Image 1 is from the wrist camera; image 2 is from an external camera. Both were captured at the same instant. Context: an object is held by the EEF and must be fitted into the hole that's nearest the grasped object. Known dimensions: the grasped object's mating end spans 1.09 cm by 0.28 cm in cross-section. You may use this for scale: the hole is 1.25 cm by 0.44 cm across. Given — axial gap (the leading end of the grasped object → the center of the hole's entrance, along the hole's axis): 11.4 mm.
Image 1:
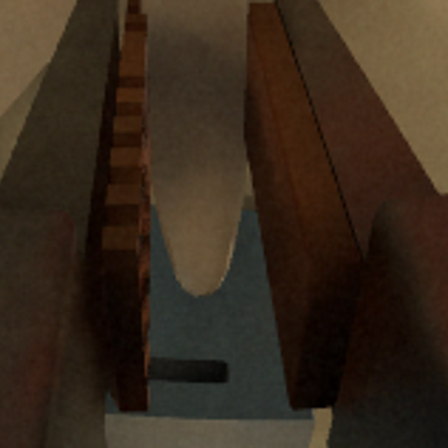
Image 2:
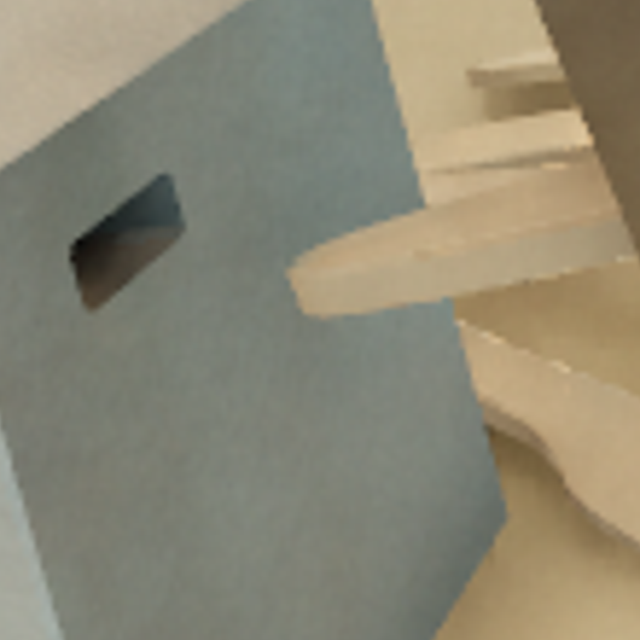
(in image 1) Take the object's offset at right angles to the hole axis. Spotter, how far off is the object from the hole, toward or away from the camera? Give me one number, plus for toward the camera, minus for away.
-3.3 mm
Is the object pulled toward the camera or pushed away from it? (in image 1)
pushed
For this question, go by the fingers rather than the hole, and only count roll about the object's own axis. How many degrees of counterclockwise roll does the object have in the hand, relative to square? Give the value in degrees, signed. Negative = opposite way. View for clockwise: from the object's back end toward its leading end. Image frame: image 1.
0
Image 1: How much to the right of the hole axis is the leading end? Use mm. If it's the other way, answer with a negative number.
+1.4
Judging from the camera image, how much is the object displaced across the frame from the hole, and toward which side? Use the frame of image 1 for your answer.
1.4 mm toward the right
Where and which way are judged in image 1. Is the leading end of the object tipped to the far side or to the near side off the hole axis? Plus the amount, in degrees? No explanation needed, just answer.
far side, 7°
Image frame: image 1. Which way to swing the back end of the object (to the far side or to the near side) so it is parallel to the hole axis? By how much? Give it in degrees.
far side, 7°
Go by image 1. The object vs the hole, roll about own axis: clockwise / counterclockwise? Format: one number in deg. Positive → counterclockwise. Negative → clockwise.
+1
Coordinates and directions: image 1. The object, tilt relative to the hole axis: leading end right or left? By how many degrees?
right, 6°
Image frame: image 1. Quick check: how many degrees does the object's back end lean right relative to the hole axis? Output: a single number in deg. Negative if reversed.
-6
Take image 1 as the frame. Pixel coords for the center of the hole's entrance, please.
(180, 370)
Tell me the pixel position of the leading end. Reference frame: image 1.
(201, 290)
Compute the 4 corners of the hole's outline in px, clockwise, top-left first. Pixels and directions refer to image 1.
(132, 356), (227, 360), (229, 383), (131, 379)
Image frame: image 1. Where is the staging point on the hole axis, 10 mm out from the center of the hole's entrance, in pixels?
(187, 313)
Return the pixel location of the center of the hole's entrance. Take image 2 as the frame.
(129, 239)
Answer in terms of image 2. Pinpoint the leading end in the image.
(297, 286)
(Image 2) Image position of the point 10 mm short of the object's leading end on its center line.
(457, 245)
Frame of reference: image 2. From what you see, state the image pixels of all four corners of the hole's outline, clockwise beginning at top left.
(66, 247), (169, 167), (187, 232), (87, 318)
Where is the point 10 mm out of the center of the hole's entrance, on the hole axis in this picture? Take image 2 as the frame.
(274, 225)
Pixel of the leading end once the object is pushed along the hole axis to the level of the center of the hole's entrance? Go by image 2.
(129, 300)
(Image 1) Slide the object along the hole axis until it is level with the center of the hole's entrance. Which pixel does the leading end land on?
(193, 354)
